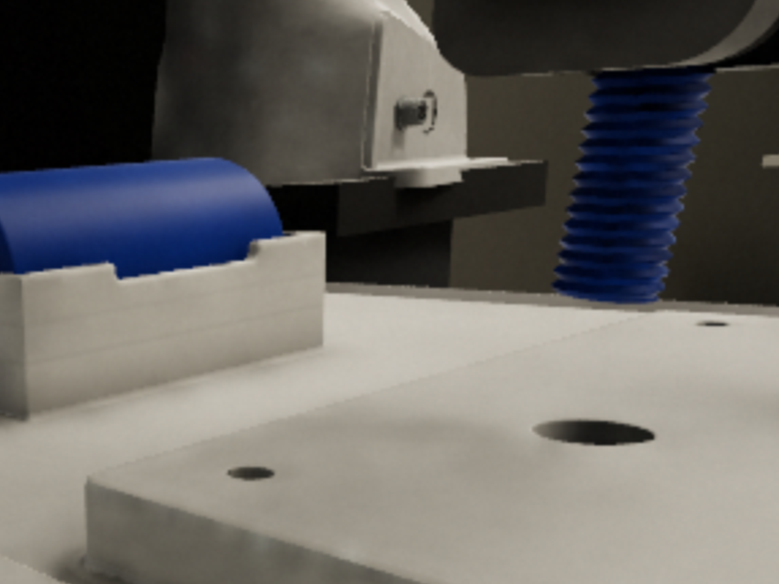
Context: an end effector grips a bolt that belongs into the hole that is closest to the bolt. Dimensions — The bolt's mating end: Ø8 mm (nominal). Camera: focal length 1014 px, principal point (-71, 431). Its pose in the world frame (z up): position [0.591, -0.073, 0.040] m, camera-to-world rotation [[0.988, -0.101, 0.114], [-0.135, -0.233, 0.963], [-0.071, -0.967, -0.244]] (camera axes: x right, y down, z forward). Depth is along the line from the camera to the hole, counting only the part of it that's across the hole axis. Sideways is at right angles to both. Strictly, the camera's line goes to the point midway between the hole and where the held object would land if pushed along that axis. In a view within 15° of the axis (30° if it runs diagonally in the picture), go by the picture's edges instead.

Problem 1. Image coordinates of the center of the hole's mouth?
(591, 431)
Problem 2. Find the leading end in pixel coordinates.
(604, 294)
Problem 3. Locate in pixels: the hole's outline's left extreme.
(532, 427)
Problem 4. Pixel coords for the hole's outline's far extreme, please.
(592, 419)
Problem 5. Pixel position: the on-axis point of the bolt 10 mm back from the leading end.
(630, 173)
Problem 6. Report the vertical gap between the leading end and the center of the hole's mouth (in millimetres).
12.0 mm
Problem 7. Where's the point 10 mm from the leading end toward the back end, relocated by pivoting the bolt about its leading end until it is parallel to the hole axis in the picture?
(615, 172)
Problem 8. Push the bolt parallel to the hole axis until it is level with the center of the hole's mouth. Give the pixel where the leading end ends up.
(592, 431)
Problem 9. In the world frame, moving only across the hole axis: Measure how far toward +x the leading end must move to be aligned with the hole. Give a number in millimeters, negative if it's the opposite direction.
-0.1
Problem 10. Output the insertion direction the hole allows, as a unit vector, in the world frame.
[0.00, 0.00, -1.00]
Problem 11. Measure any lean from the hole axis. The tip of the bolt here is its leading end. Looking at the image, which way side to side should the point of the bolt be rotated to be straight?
Right
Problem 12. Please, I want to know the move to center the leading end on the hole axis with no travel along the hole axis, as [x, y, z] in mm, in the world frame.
[-0.1, 0.0, 0.0]
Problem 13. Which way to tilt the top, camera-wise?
Away from the camera.
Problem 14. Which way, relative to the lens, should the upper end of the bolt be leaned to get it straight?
Away from the lens
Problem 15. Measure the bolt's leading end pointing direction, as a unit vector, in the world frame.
[-0.05, 0.10, -0.99]
